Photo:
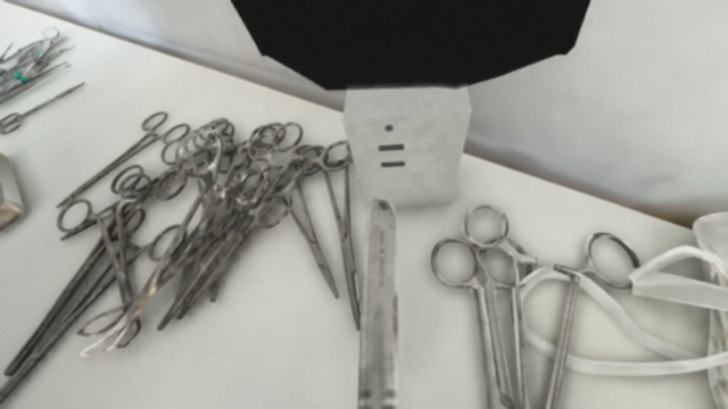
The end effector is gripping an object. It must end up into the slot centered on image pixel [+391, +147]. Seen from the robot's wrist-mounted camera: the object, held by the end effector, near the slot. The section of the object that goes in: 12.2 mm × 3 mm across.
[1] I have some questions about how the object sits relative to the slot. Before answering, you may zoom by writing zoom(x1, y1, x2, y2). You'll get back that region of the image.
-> zoom(260, 100, 490, 330)
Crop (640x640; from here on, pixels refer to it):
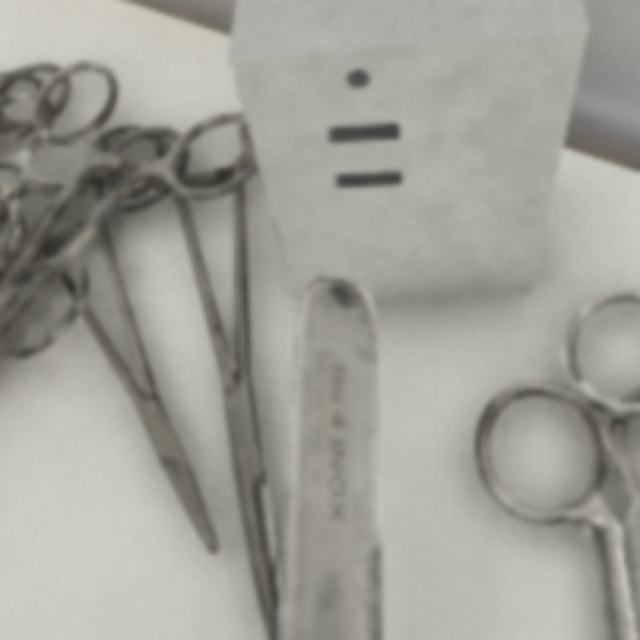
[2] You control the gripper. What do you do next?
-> Tilt the object's rear end 4 deg further from the camera, pivoting on its leading end. Roll it 18 deg anticlockwise, as seen from its rear end. Shift the object 3.8 mm to the right and 2.6 mm further from the camera. Then push it straight in.
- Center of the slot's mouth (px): (363, 133)
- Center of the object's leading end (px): (336, 283)
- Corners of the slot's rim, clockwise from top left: (326, 127), (400, 123), (400, 138), (328, 143)
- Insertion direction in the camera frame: [0.07, -0.85, 0.53]
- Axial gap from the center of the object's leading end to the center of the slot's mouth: 34.1 mm
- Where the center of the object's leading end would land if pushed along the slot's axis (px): (342, 122)
